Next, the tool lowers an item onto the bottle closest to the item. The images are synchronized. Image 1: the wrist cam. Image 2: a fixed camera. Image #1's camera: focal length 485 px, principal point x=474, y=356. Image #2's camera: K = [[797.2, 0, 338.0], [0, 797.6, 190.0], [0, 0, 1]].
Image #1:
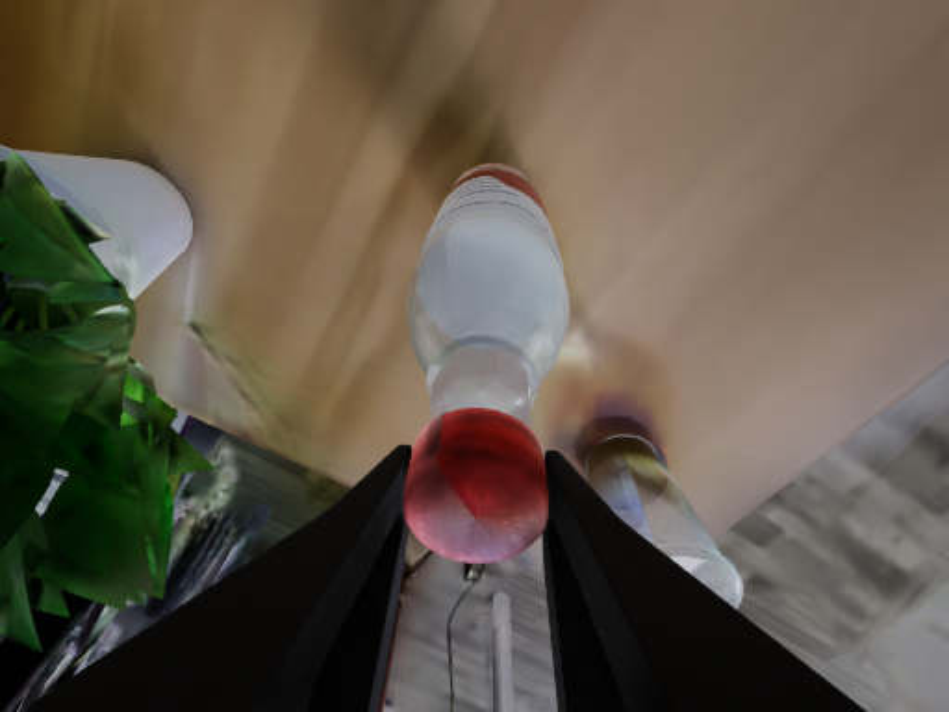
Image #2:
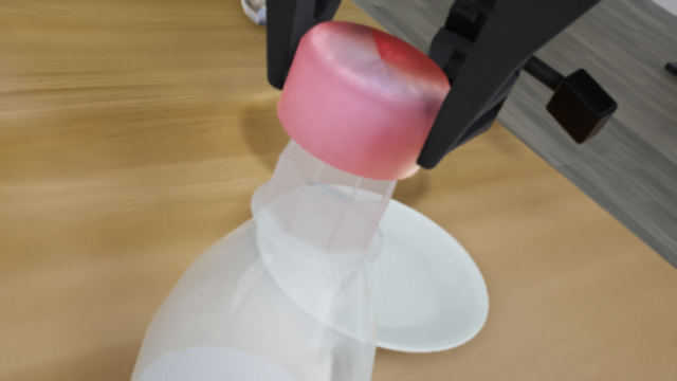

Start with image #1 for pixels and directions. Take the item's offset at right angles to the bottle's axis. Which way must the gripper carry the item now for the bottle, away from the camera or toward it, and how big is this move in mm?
Toward the camera, 4.7 mm.
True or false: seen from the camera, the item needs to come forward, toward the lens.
True
